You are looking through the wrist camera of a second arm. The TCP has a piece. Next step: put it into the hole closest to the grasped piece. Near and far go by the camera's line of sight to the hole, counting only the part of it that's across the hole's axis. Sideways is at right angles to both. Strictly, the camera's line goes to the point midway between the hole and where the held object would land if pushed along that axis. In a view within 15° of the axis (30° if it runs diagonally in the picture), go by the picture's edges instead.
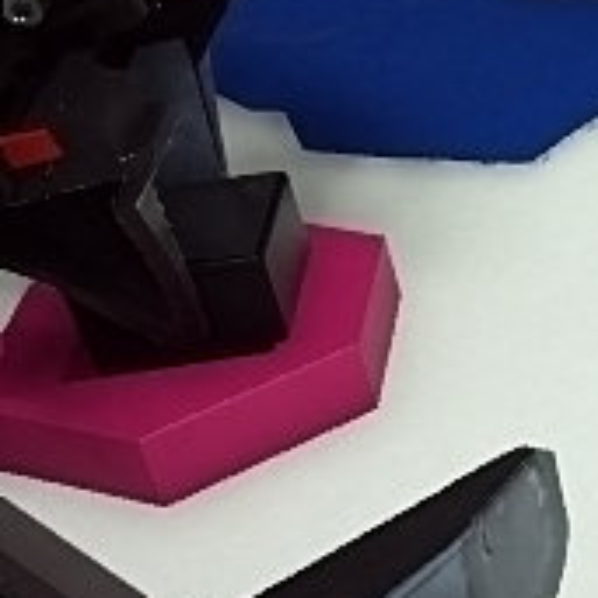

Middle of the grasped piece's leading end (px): (209, 309)
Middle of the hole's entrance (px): (188, 312)
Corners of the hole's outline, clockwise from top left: (108, 275), (305, 249), (273, 352), (56, 384)
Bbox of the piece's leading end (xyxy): [93, 251, 313, 374]
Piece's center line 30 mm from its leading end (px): (178, 224)
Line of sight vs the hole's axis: 59°
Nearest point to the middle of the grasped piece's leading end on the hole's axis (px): (187, 311)
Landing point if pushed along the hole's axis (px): (210, 311)
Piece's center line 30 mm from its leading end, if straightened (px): (178, 223)
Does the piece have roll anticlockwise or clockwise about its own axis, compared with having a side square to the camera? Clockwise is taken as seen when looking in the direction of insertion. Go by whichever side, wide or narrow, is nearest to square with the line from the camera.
Clockwise
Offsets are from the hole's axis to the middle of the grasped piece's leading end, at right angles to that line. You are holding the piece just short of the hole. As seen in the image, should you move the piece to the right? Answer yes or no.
No
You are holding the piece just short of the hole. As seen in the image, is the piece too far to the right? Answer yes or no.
Yes
